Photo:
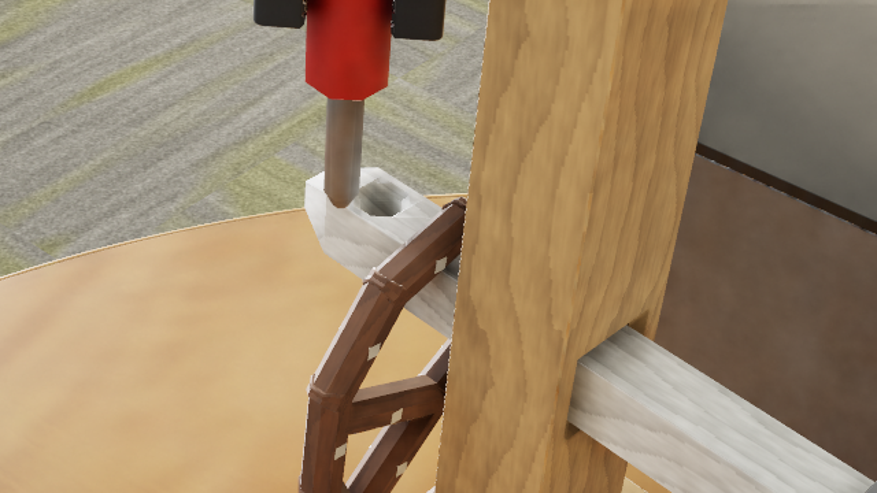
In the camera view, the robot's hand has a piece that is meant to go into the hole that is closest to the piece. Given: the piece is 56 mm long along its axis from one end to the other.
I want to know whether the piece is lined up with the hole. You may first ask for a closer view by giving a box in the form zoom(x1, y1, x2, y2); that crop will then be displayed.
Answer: zoom(220, 50, 440, 270)
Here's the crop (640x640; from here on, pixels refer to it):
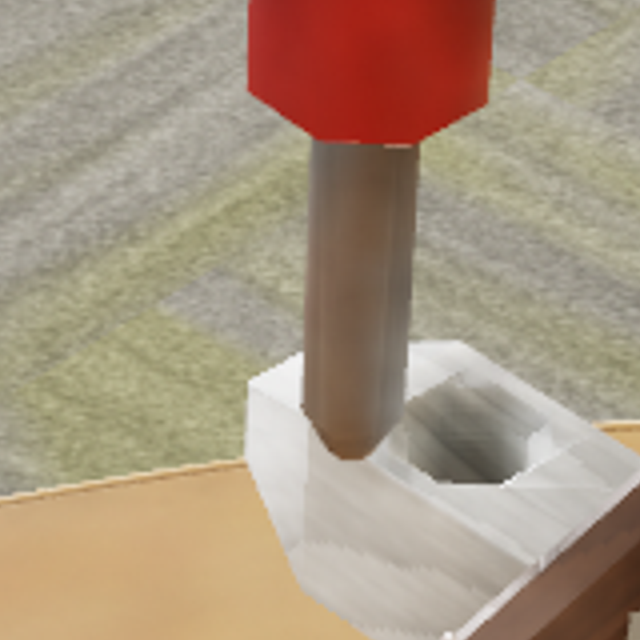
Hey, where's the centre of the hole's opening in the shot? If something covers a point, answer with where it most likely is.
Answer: (469, 435)
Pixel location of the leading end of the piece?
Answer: (350, 449)
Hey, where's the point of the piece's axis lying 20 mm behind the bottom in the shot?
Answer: (363, 178)
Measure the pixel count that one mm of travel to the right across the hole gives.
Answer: 16.9
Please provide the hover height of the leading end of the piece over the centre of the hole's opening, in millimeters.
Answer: 2
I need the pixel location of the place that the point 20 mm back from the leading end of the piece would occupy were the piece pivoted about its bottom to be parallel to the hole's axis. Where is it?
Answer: (365, 162)
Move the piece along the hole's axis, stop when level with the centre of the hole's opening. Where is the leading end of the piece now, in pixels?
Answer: (349, 474)
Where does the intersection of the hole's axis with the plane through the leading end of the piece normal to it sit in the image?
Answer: (471, 410)
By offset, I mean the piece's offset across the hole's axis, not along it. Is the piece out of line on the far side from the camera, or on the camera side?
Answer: On the camera side, 5 mm.
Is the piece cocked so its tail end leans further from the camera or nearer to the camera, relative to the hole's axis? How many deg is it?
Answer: 4 degrees nearer
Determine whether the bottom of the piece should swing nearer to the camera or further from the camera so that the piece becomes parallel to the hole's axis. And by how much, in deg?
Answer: 4 degrees nearer
